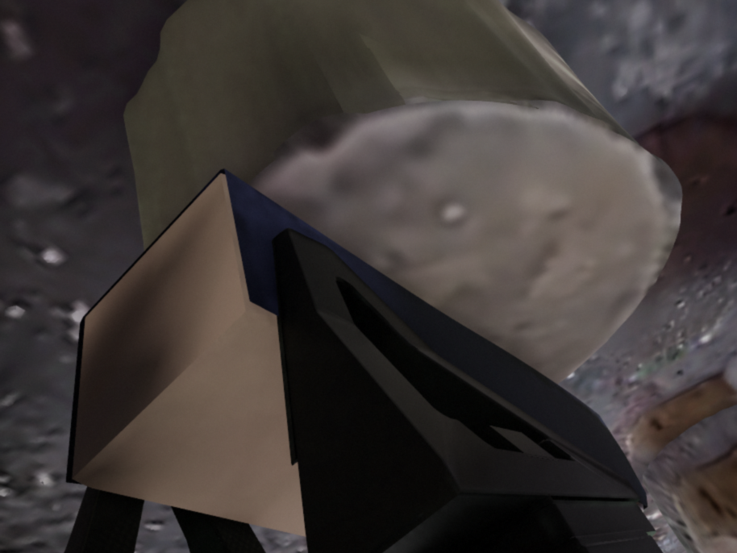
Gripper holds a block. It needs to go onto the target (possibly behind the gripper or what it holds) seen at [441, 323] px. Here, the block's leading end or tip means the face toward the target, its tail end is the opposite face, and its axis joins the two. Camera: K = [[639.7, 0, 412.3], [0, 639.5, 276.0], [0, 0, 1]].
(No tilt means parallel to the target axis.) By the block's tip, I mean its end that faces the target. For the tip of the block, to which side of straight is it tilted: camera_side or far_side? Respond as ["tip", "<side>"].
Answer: ["tip", "far_side"]

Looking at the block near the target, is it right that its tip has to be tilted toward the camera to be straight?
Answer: Yes

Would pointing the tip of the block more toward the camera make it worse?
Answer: No

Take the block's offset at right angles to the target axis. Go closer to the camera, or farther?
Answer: Closer.

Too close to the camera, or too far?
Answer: Too far.

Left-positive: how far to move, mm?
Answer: -17.0 mm

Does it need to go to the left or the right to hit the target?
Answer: right

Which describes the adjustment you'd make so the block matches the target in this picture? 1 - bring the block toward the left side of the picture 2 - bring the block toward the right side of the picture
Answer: 2
